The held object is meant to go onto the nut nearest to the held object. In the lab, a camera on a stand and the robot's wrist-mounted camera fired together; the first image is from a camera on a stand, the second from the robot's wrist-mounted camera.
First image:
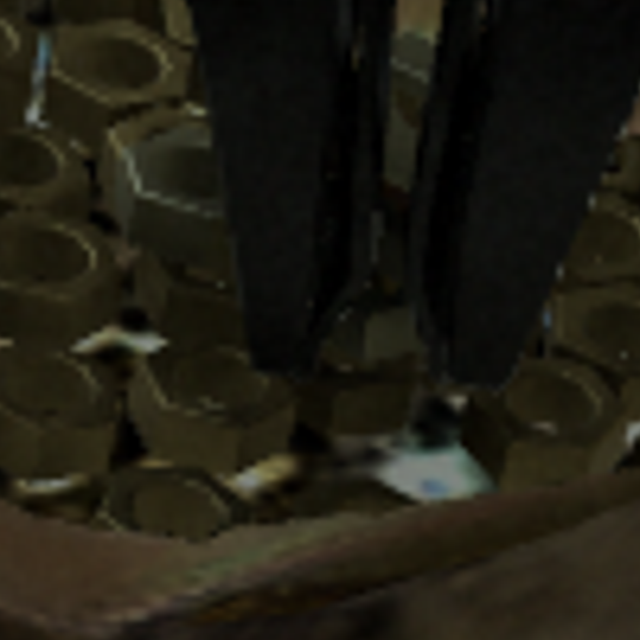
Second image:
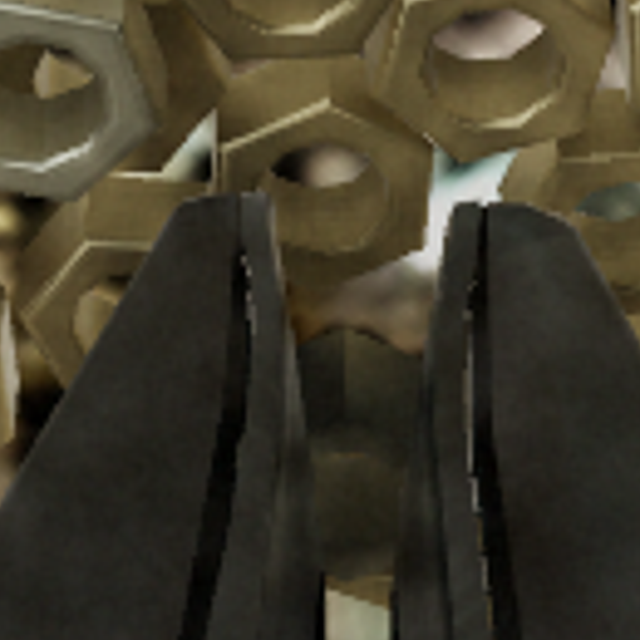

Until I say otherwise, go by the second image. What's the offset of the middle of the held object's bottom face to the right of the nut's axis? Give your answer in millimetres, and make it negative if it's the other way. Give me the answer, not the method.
0.3
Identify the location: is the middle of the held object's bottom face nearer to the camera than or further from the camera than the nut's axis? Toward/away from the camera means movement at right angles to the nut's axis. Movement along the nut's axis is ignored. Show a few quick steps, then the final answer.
The second image: leading end at (346, 409), nut at (323, 202)
The first image: leading end at (370, 308), nut at (351, 339)
Let g be the gap along the axis, d the offset away from the second image's camera, and s the offset to the right in the second image
s ≈ 0.3 mm
In the second image it looks 6.9 mm out along the axis: 0.66 g + 0.75 d = 6.9
In the first image it looks 1.9 mm out along the axis: 0.81 g - 0.59 d + 0.05 s = 1.9
Solving: g = 5.5 mm, d = 4.4 mm
Answer: Further
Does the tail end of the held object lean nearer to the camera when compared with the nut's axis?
No
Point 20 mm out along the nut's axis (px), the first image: (414, 46)
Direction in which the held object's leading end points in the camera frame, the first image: [-0.06, 0.71, 0.70]
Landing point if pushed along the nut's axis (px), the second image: (338, 295)
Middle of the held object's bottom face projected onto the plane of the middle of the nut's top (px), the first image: (353, 388)
